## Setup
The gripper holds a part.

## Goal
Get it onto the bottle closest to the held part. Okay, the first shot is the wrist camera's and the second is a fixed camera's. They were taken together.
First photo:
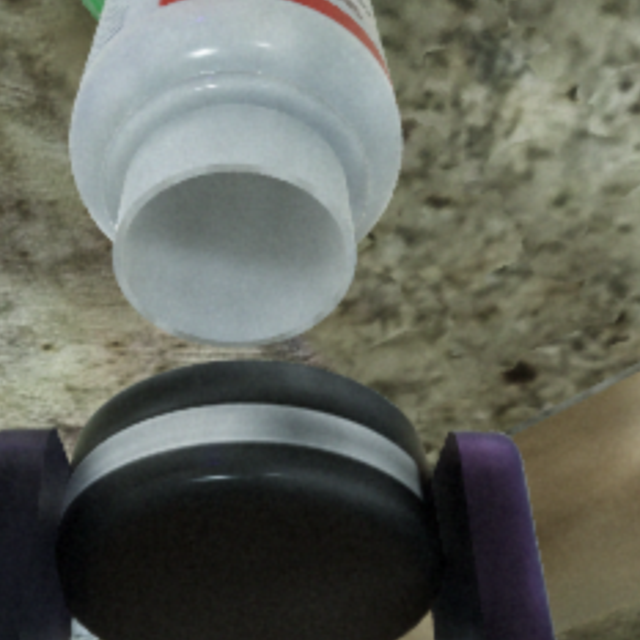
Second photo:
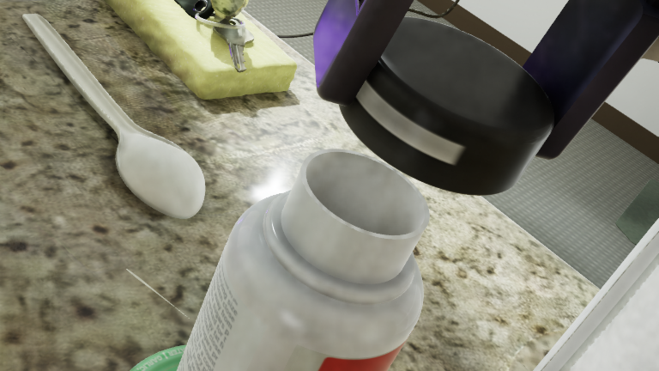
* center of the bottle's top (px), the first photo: (234, 263)
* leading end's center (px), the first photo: (249, 471)
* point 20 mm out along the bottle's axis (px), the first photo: (233, 381)
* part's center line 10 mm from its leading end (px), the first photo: (248, 554)
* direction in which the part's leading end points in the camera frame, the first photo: [0.00, -0.61, 0.79]
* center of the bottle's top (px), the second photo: (366, 191)
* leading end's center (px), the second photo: (429, 129)
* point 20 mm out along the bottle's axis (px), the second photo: (402, 119)
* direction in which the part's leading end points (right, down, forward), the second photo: [-0.35, 0.74, 0.57]
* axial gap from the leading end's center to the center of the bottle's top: 24.7 mm
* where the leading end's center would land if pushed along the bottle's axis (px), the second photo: (380, 220)
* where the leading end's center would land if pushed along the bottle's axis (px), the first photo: (248, 317)

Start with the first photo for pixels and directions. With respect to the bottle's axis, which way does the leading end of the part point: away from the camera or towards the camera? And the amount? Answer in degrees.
2 deg towards

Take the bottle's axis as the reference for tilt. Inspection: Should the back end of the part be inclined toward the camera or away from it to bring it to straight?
The back end should be inclined 2° toward the camera.

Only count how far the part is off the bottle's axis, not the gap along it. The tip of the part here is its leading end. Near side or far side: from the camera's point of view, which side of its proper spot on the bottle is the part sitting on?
Far side
